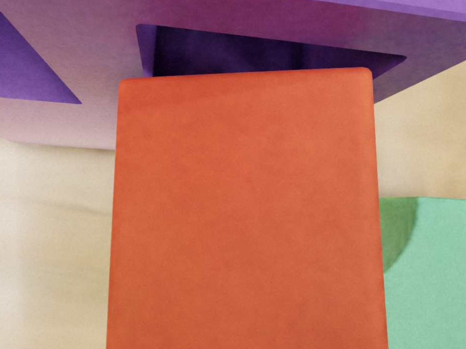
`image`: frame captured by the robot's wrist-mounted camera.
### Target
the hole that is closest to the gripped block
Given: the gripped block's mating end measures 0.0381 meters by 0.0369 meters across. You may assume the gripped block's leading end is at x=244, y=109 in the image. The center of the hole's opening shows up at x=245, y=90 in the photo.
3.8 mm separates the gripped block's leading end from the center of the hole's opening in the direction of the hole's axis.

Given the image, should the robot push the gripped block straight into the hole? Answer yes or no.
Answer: No. Twist the gripped block 16 deg clockwise, as seen from its tail end. Then push it straight in.
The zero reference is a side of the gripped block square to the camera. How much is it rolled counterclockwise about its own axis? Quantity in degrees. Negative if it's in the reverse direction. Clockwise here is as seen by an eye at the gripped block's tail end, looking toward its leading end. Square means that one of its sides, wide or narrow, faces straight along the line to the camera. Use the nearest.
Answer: +3
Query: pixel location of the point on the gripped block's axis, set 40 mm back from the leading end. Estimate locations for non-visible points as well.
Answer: x=243, y=322
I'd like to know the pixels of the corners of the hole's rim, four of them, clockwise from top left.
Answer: x=131, y=21, x=411, y=56, x=300, y=123, x=150, y=110
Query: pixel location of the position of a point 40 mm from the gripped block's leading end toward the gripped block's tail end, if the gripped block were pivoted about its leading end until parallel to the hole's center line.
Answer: x=236, y=320
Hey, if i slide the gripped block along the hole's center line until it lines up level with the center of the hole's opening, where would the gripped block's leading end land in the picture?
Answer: x=245, y=91
